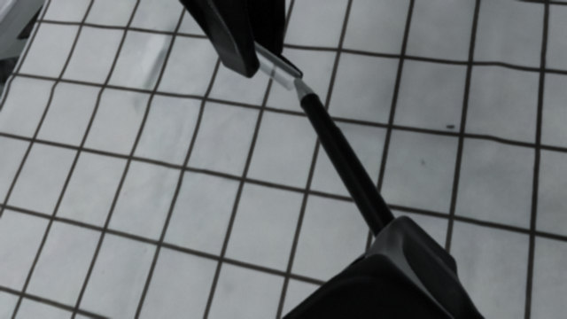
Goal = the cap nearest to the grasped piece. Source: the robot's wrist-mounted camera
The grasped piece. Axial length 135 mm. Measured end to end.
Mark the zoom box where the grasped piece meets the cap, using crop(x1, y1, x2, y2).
crop(260, 30, 360, 130)
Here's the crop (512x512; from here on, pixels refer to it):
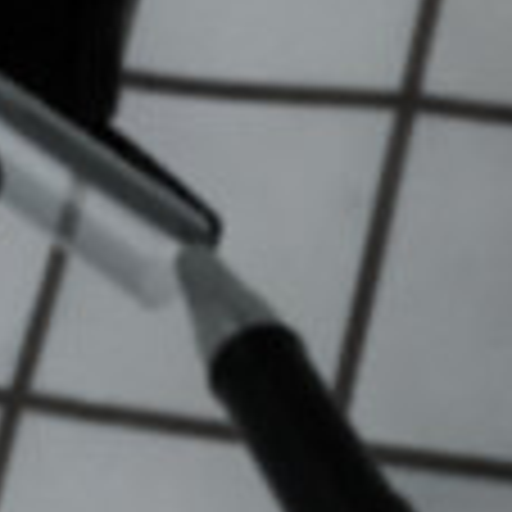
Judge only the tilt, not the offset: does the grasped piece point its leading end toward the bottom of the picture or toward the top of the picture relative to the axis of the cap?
up
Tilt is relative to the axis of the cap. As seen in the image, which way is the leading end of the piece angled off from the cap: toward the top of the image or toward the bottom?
top
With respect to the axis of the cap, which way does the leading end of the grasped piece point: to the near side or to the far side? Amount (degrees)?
far side, 24°
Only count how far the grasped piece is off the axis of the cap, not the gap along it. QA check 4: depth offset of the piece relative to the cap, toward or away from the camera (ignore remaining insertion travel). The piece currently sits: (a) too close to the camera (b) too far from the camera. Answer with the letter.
a
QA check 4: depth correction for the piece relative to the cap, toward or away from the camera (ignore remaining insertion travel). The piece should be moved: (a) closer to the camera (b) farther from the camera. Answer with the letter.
b
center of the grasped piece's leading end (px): (192, 258)
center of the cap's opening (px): (175, 264)
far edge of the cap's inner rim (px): (194, 277)
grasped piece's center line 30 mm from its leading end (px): (324, 478)
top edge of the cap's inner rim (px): (204, 222)
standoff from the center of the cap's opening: 4 mm
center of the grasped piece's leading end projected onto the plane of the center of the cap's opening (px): (158, 234)
